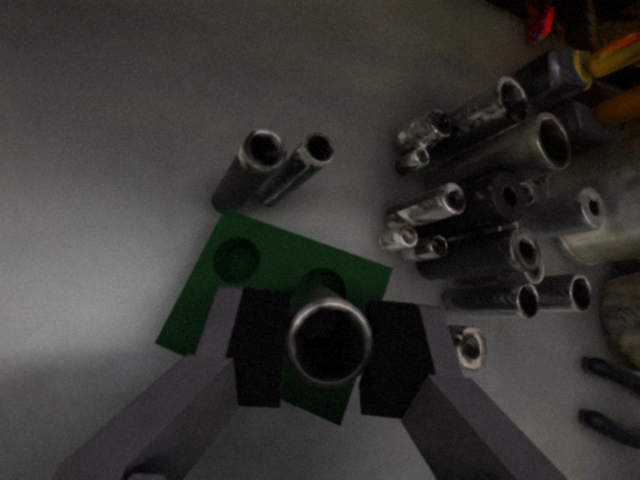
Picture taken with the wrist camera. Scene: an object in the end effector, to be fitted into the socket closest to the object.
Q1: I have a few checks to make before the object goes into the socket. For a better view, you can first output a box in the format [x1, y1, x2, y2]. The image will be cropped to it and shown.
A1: [250, 190, 430, 370]
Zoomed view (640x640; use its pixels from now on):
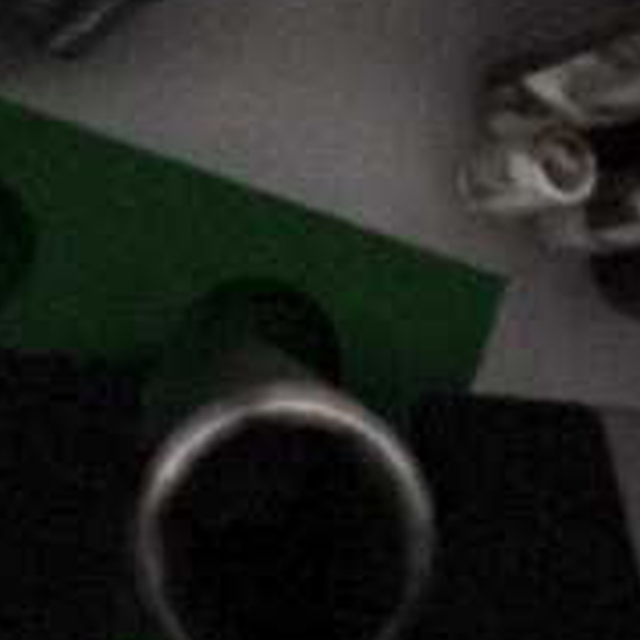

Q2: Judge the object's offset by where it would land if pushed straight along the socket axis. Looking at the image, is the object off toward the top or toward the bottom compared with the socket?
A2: It's off toward the bottom of the image.

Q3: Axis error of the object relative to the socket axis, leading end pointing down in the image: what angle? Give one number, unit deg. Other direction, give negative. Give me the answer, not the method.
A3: -15

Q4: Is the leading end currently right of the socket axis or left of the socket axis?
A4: left

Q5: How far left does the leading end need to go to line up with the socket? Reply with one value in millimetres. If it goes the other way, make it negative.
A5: -3
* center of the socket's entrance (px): (253, 363)
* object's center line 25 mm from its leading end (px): (239, 447)
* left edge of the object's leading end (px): (142, 414)
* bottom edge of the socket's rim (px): (253, 453)
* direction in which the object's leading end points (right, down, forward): [-0.07, 0.08, 0.99]
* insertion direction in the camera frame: [0.05, 0.33, 0.94]

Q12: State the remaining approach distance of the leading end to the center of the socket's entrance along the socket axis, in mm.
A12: Can't tell exactly when looking along the axis: probably 0 to 11 mm. A side view would settle it.
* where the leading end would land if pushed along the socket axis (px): (225, 416)
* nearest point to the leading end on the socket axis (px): (252, 358)
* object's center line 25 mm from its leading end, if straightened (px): (203, 367)
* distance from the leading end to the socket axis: 6 mm
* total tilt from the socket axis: 17°
